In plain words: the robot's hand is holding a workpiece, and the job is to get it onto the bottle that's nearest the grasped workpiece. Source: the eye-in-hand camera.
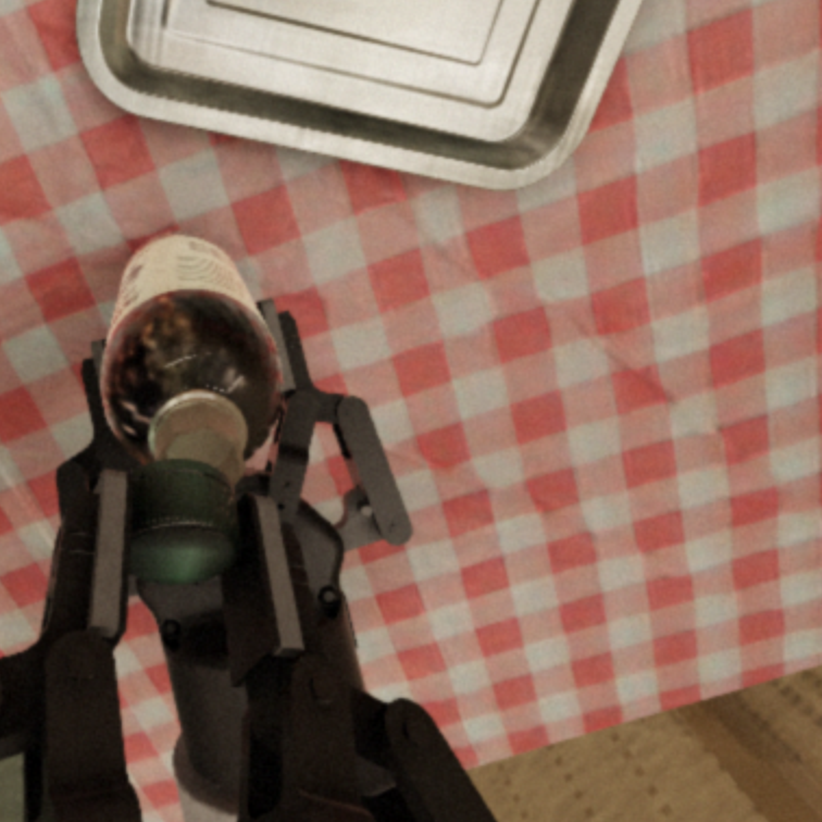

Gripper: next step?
Swing the workpiece's rear end 20 degrees towards the camera, pivoting on its leading end. Move the workpiece 7.2 mm right and 2.9 mm towards the camera. Then push it straight on.

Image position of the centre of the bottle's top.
(201,465)

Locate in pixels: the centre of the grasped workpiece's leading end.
(175,494)

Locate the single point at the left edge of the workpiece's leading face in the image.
(117,497)

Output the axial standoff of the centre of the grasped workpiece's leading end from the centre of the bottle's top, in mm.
8.3

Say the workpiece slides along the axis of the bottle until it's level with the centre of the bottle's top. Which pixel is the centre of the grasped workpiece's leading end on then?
(174,476)

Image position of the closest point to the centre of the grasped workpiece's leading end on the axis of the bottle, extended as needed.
(203,482)
